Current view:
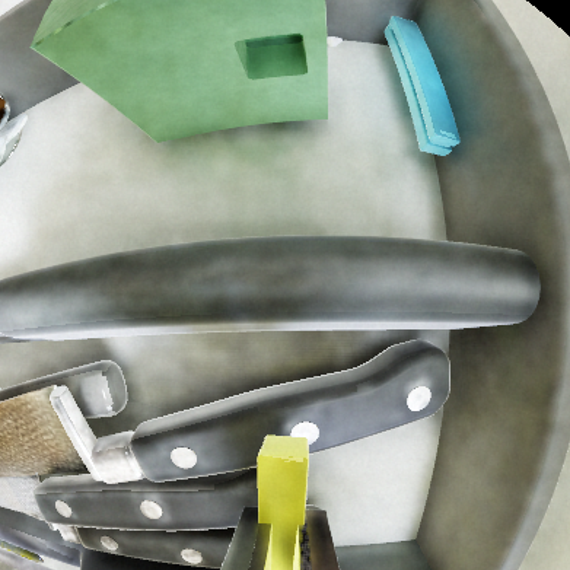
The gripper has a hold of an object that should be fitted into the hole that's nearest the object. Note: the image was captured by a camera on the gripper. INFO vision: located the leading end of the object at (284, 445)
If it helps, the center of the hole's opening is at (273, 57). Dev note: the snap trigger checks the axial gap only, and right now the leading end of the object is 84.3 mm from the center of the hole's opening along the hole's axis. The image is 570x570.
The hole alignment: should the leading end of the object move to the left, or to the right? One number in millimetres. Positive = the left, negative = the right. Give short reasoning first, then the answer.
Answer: Leading end at (284, 445), hole at (273, 57)
Gap along the axis ≈ 84.3 mm
Pushed straight in, it lands at (269, 53)
Its miss has a component of 3.9 px to the left
Scale that way ≈ 4.59 px/mm
Offset = 3.9 / 4.59 = 0.8 mm
So: -0.8
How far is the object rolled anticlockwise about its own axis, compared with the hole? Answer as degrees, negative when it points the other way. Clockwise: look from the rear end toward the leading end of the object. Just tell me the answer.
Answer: -2
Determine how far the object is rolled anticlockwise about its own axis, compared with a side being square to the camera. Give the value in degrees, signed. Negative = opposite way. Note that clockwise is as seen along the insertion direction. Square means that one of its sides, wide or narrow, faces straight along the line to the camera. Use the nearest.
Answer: 4
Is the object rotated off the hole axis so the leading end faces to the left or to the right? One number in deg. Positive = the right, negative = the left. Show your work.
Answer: Leading end at (284, 445)
30 mm back along its center line: (280, 553)
If it were straight, that would be at (283, 555)
The difference has a component of 2.7 px to the left
At about 4.19 px/mm, that's 2.7 / 4.19 = 0.6 mm
Its rear end leans asin(0.6 / 30) = 1° that way, so its leading end points to the right
So: 1
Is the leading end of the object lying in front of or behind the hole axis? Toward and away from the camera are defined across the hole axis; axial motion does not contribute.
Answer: in front
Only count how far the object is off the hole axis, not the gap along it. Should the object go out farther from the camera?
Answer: Yes
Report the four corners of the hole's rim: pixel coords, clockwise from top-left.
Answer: (232, 41), (303, 33), (308, 74), (248, 80)
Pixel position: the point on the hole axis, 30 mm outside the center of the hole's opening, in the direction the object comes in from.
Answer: (281, 164)
